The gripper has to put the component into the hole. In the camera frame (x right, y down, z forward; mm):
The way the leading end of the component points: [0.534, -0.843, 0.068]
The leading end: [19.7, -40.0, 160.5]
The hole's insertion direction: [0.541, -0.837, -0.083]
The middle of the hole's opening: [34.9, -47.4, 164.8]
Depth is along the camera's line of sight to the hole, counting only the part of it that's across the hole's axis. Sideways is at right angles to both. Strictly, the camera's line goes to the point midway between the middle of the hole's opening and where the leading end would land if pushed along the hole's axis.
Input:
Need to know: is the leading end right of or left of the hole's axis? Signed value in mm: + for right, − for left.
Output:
-8.9

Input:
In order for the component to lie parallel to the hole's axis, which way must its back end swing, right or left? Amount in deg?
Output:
0 degrees

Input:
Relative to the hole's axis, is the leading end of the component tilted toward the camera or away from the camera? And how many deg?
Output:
9 degrees away

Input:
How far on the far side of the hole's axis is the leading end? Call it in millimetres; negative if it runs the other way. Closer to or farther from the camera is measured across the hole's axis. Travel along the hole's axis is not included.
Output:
-5.4
